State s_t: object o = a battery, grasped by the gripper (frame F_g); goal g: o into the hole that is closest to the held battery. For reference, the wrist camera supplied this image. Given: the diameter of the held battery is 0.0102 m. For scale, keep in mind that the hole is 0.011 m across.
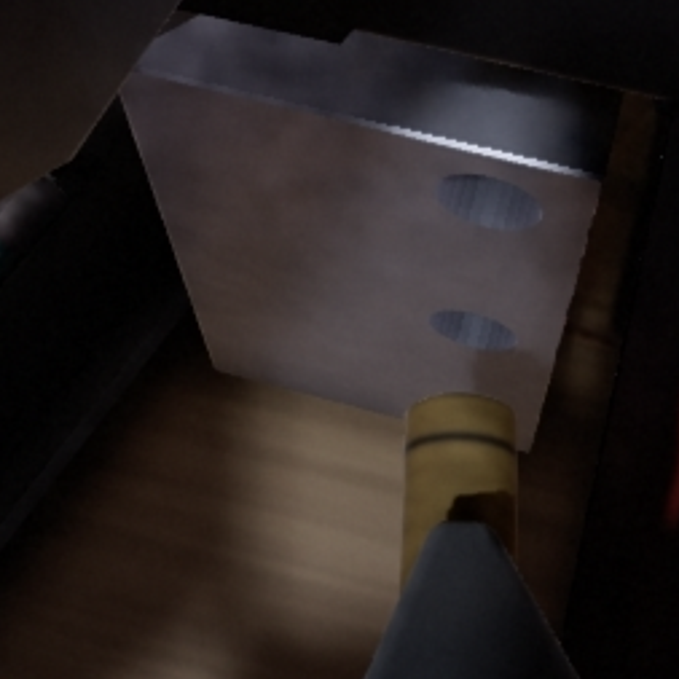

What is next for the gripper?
Tilt the battery's back end 13° left and 5° away from the camera, pivoting on its leading end. Shift the battery 2.3 mm left and 1.0 mm toward the camera. Then push it straight in.
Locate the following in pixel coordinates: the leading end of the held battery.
[460, 400]
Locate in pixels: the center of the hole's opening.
[487, 202]
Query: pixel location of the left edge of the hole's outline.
[433, 188]
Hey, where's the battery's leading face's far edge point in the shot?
[455, 420]
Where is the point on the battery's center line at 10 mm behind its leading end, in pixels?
[459, 506]
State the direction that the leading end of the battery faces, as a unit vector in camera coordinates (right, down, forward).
[0.03, -0.84, 0.54]
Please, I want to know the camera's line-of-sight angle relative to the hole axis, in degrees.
63°
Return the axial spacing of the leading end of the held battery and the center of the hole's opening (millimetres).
20.0 mm
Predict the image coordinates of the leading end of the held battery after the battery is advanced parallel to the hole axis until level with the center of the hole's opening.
[509, 213]
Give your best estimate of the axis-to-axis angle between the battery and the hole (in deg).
14°
